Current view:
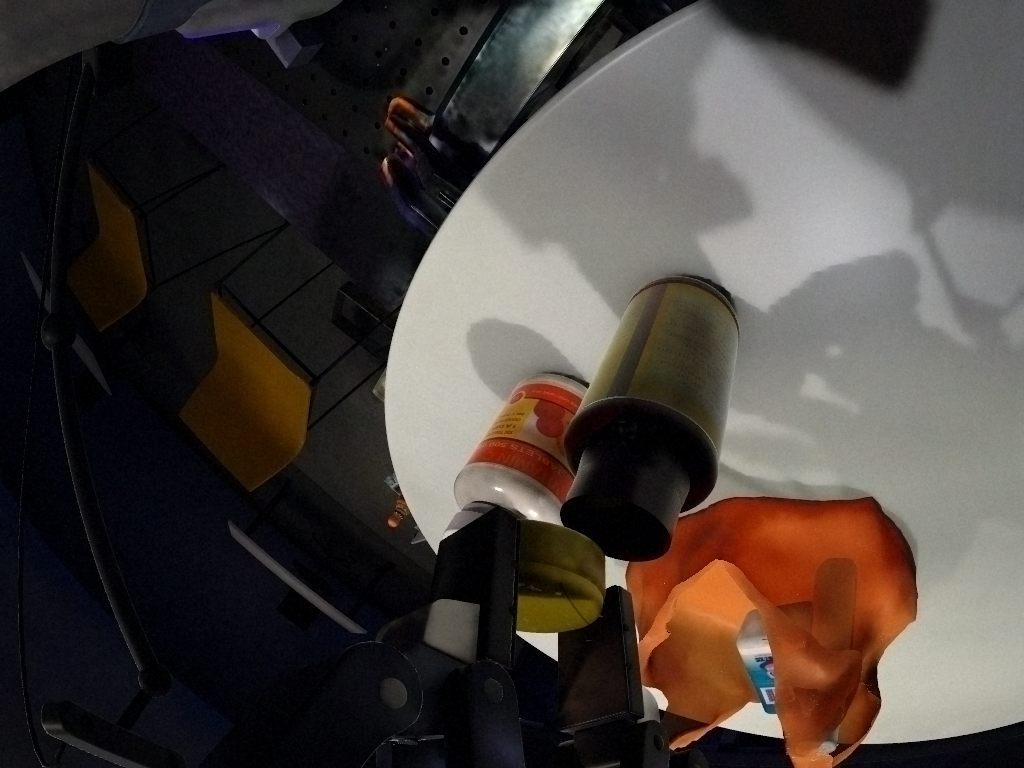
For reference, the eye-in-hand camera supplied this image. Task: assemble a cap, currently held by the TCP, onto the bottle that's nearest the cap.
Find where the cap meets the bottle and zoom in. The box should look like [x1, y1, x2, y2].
[310, 320, 740, 750]
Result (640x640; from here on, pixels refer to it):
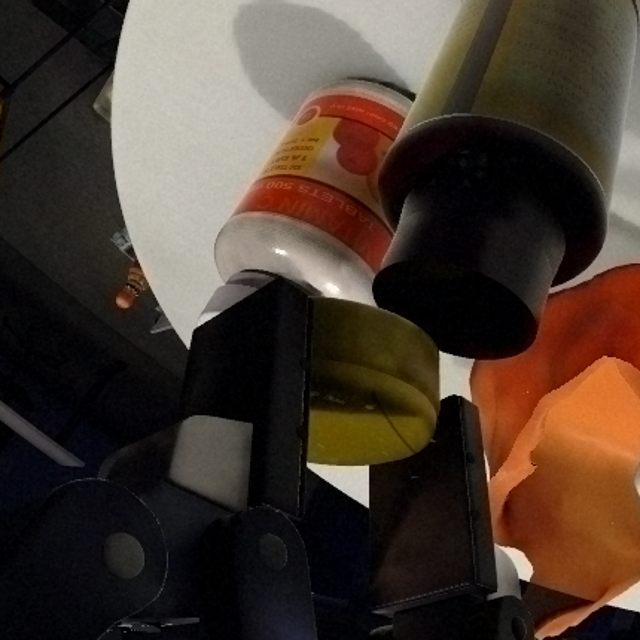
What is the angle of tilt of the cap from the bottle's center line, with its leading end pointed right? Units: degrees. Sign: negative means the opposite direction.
-16
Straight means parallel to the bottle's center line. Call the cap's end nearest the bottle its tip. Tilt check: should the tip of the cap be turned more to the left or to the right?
right
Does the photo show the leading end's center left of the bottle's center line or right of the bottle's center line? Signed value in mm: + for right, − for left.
-18.1
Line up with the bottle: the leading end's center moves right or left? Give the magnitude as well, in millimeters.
Right, 18.1 mm
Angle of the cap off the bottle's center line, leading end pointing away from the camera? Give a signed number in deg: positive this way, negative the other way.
3
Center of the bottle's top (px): (452, 314)
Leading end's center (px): (328, 354)
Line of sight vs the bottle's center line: 60°
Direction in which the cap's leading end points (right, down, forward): [0.15, -0.67, 0.73]
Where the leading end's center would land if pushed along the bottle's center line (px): (363, 281)
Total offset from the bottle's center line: 18.1 mm
